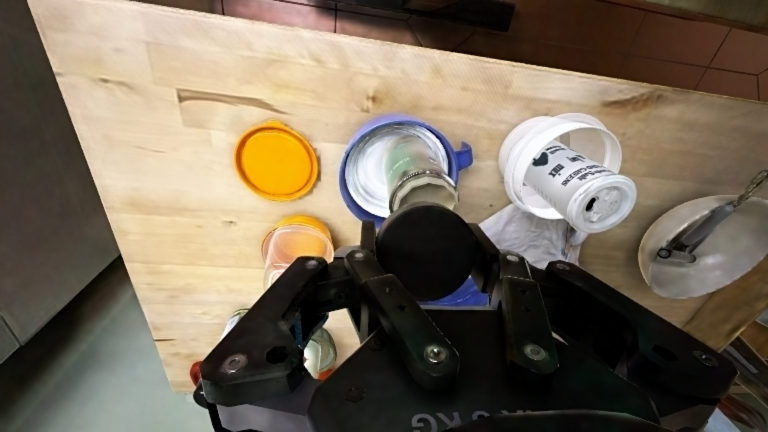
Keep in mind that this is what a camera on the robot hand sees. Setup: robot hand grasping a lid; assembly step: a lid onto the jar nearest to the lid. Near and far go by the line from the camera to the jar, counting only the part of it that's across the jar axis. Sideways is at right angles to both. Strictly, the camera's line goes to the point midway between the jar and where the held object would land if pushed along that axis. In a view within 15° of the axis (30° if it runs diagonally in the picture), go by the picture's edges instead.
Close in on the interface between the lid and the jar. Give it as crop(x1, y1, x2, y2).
crop(300, 120, 510, 330)
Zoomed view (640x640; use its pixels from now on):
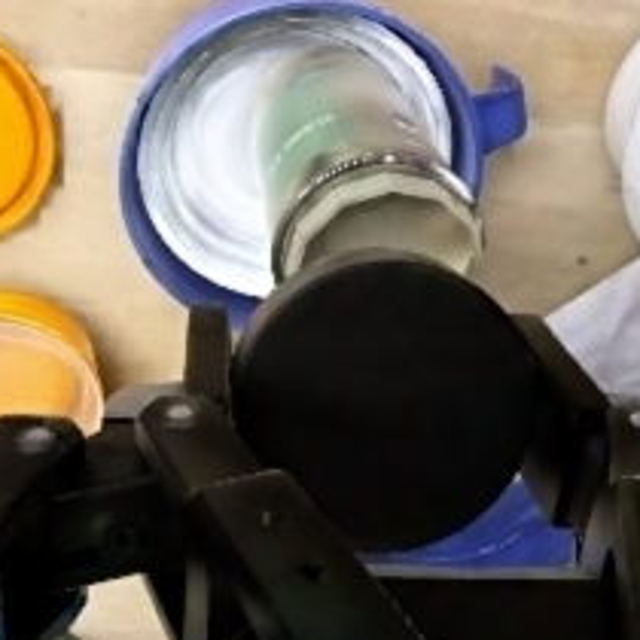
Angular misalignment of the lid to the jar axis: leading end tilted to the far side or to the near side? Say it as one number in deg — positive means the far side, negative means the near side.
18.6
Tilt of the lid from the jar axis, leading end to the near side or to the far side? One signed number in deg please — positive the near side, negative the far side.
-18.6
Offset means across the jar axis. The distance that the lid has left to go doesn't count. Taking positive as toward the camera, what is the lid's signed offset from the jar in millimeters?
+8.6 mm
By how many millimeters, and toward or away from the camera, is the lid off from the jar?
8.6 mm toward the camera.
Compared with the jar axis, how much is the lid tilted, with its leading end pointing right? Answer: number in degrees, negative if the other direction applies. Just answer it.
-6.0
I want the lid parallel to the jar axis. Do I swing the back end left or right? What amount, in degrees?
Left, 6.0°
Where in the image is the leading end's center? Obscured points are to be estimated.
(372, 389)
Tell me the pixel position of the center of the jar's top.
(388, 277)
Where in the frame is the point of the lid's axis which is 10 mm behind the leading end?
(383, 407)
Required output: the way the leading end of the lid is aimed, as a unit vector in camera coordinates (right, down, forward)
[-0.06, -0.19, 0.98]
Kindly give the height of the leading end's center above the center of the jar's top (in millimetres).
46.1 mm
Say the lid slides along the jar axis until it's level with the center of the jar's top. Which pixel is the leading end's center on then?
(331, 262)
